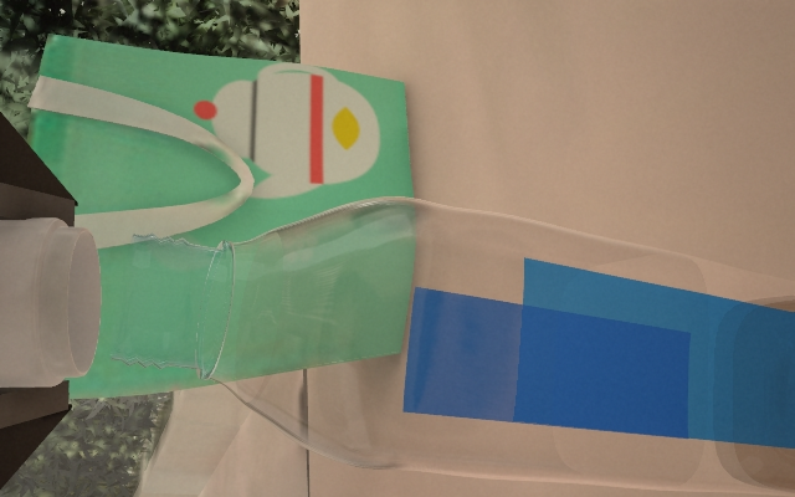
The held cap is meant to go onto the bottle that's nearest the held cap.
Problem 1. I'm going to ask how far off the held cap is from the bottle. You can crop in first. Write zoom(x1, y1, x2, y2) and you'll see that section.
zoom(0, 180, 250, 430)
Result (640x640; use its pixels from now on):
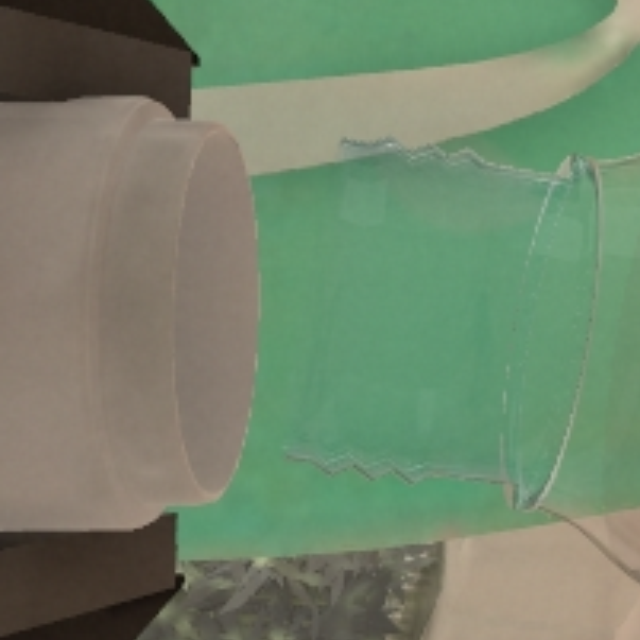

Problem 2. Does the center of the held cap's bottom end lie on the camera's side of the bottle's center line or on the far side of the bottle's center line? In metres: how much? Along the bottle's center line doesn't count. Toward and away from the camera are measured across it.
Can't tell exactly from this view: probably between 0.0100 m to the camera's side and 0.0050 m to the far side. I'd look again from closer, or from another side.

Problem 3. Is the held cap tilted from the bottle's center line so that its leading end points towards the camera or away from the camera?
towards

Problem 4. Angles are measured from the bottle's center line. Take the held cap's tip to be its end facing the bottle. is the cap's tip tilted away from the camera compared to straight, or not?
no

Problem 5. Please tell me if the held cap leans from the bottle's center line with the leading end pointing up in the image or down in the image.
up

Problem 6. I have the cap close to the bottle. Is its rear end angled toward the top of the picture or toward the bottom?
Bottom
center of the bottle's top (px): (341, 301)
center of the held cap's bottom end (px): (219, 310)
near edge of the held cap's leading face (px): (169, 313)
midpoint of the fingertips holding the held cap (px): (26, 316)
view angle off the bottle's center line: 86.1°
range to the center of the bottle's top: 15.8 cm
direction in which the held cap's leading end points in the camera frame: [0.98, 0.00, 0.18]
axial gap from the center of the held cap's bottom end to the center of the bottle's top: 0.0086 m
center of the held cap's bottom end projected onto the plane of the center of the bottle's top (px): (337, 327)
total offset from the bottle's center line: 0.0020 m
